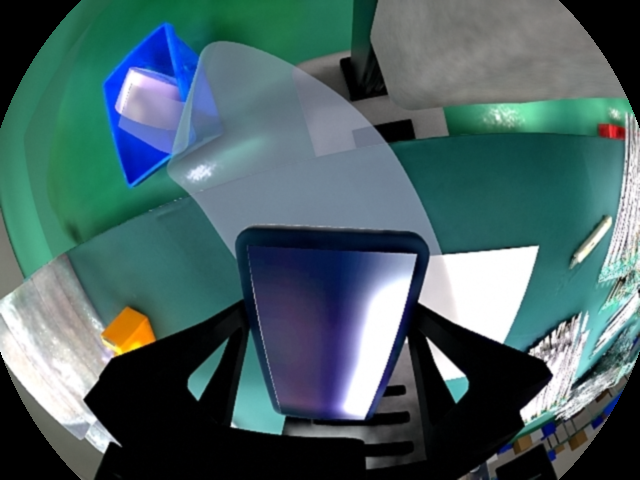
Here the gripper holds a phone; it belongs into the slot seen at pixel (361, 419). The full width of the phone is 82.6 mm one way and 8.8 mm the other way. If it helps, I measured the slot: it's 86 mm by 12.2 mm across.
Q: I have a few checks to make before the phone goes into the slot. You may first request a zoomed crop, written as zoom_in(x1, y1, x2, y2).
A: zoom_in(200, 150, 530, 480)
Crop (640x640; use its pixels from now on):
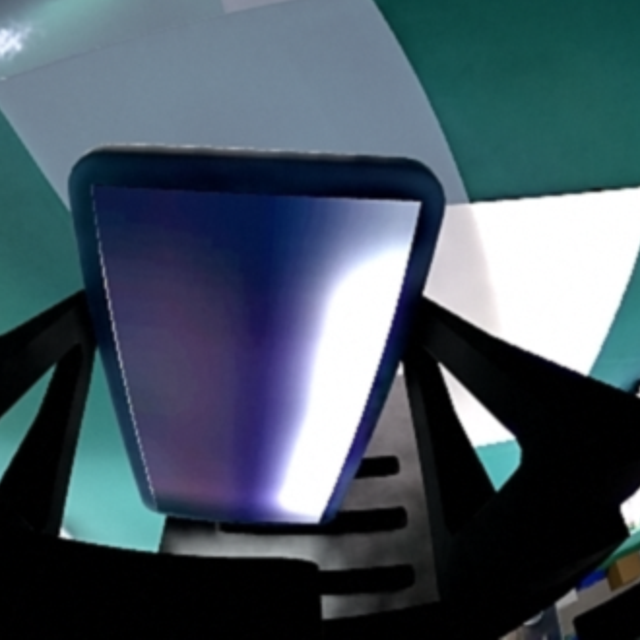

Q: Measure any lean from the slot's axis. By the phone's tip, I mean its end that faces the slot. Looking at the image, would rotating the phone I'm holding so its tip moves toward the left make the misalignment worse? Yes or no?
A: Yes

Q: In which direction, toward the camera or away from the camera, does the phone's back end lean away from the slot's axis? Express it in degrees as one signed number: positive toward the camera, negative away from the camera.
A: 1

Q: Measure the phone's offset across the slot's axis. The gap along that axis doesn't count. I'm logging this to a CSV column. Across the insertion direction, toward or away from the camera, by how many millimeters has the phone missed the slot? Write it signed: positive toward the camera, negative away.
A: -2.8

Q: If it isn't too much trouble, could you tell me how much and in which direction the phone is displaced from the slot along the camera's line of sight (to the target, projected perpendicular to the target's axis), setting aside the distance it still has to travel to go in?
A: 2.8 mm away from the camera
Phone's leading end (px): (238, 516)
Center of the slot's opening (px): (312, 523)
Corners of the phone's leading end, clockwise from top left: (158, 500), (320, 512), (320, 527), (154, 514)
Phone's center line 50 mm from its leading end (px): (241, 465)
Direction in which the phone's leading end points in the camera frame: [-0.01, 0.91, 0.40]
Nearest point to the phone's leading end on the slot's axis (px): (312, 520)
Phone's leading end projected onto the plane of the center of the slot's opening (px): (238, 520)
